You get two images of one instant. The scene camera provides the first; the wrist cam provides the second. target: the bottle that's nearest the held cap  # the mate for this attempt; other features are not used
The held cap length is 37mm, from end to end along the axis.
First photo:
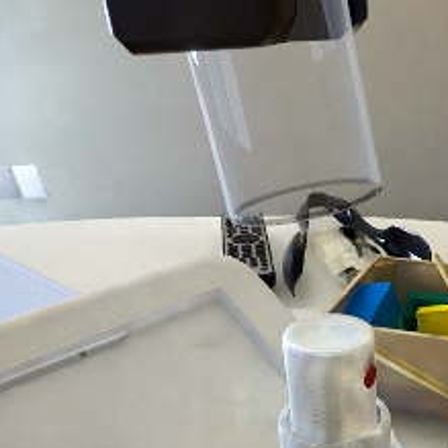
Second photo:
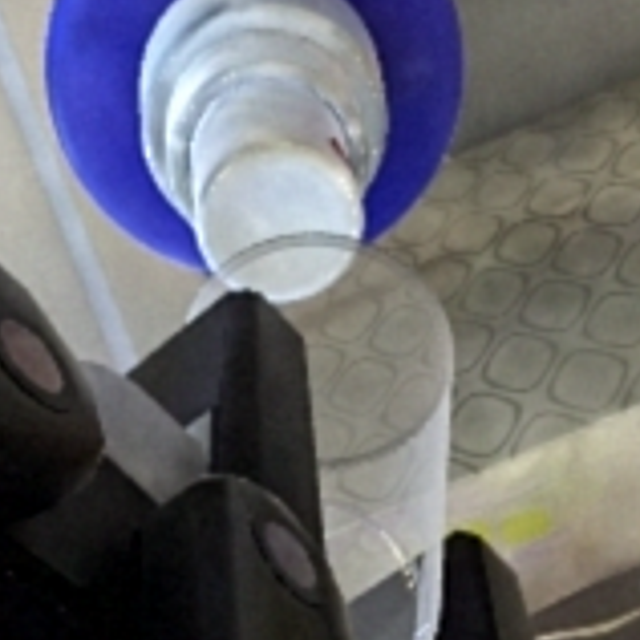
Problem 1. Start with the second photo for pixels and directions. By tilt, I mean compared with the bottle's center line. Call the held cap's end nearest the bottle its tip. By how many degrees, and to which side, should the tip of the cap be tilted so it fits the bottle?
8.3° to the left
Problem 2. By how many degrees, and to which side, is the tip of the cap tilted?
8.3° to the right
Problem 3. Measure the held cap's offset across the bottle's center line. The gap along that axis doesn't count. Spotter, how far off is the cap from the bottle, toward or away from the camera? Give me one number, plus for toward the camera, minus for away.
-3.9 mm
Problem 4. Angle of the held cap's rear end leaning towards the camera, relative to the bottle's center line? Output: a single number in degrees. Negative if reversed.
-5.7
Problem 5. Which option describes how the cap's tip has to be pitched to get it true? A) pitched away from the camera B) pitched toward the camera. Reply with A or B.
A
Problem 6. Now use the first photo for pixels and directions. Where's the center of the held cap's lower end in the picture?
(306, 202)
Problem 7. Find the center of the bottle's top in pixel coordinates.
(328, 331)
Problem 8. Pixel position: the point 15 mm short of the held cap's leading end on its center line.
(281, 92)
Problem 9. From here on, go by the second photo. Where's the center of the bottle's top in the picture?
(280, 225)
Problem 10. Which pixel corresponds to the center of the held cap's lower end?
(317, 354)
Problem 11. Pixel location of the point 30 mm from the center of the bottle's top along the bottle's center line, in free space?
(299, 345)
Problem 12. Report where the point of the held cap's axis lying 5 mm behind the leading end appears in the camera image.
(314, 384)
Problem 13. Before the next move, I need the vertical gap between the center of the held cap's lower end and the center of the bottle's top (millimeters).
23.1
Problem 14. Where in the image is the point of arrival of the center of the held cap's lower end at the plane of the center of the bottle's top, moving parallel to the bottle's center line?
(301, 261)
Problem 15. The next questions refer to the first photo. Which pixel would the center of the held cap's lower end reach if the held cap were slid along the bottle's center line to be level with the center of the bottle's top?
(315, 340)
